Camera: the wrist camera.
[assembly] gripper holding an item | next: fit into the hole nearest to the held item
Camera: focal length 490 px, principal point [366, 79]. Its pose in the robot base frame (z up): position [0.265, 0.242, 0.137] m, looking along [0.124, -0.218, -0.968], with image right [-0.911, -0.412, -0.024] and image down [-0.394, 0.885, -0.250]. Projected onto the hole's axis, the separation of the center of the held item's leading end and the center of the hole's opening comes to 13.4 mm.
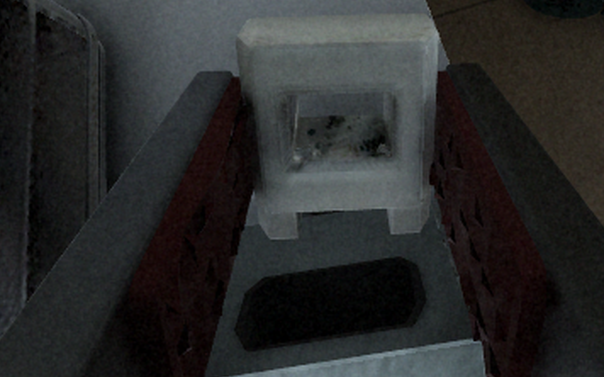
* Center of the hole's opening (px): [331, 299]
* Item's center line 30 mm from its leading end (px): [337, 46]
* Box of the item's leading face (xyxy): [259, 195, 430, 247]
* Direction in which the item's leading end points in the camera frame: [0.02, 0.92, 0.39]
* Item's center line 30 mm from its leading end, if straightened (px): [314, 41]
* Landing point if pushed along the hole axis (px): [356, 288]
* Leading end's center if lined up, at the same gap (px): [318, 229]
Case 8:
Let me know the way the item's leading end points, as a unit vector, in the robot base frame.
[-0.33, 0.72, -0.61]
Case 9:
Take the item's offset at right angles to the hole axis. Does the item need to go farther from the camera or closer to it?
Closer to the camera, by 1.2 mm.
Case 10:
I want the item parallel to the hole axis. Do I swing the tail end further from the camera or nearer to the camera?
Further
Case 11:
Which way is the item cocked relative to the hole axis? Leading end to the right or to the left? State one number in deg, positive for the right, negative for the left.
-5.5
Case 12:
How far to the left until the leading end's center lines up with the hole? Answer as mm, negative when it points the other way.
+4.5
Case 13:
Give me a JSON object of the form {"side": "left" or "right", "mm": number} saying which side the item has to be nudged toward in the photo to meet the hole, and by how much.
{"side": "left", "mm": 4.5}
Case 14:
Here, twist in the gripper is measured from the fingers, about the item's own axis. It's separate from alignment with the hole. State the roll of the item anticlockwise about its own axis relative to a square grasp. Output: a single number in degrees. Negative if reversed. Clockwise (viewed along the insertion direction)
0.0
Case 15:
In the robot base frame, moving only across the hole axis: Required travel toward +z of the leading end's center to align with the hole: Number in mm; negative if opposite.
+1.4
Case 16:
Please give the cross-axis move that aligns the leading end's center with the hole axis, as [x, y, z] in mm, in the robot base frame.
[3.2, 3.1, 1.4]
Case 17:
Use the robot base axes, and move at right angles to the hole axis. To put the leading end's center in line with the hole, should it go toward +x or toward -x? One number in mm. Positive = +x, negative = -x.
+3.2
